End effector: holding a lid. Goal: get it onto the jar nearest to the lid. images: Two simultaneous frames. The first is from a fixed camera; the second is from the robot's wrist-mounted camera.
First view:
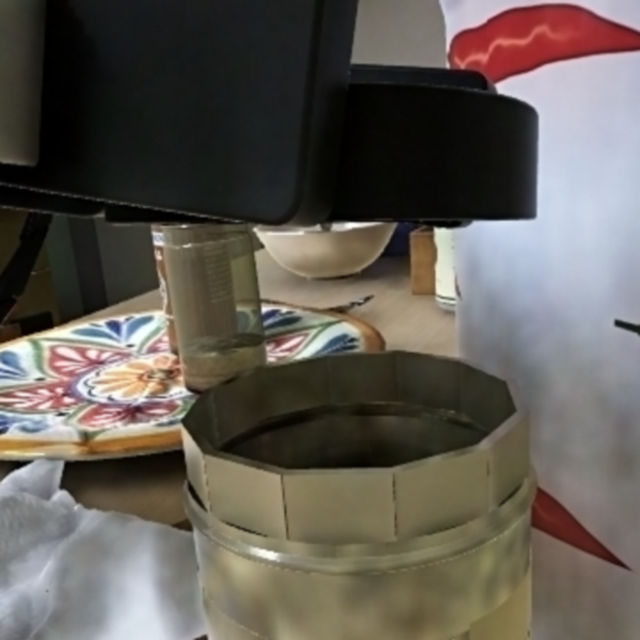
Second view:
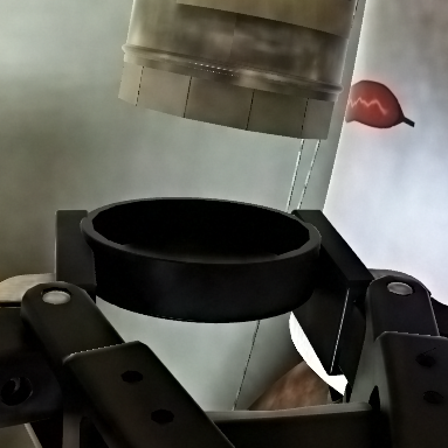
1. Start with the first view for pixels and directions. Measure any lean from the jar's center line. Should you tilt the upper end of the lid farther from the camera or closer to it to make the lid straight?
closer

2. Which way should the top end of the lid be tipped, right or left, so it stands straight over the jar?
It should be tipped left.

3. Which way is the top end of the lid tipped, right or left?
It's tipped right.

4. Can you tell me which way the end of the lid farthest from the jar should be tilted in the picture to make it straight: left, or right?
Left

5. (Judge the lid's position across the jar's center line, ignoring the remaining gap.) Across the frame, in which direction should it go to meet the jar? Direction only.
right

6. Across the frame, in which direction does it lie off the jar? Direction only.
left

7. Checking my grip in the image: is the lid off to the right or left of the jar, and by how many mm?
Left, 2.4 mm
